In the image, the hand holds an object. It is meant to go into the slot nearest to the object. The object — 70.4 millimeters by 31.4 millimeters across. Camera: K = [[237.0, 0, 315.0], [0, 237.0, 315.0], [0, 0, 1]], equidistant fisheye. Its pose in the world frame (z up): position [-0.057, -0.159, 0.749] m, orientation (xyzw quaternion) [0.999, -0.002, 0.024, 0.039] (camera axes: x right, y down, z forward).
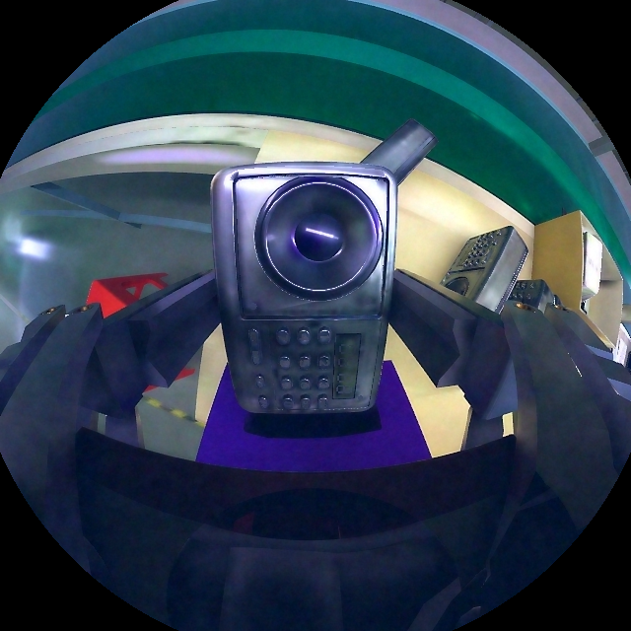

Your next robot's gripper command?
Swing the object's tail end 8° toward the camera, pivoting on its leading end. Shift the object 3.4 mm right and 5.0 mm toward the camera. Then guide it straight in.

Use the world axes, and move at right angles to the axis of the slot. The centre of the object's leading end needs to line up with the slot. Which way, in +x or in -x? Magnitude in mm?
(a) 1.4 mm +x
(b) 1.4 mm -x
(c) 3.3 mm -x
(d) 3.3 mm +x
d

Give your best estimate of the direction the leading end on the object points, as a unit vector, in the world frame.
[0.01, -0.96, -0.29]

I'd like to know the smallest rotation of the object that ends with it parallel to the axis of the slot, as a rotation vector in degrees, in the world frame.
[8, 0, -1]

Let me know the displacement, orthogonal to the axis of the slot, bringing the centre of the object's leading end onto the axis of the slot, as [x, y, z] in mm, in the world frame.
[3.3, -2.1, 4.6]
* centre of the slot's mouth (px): [312, 411]
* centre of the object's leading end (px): [306, 398]
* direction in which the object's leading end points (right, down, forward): [0.00, 0.93, 0.36]
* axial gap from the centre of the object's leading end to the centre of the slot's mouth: 6.0 mm
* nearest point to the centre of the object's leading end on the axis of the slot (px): [312, 405]
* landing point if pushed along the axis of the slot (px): [306, 404]
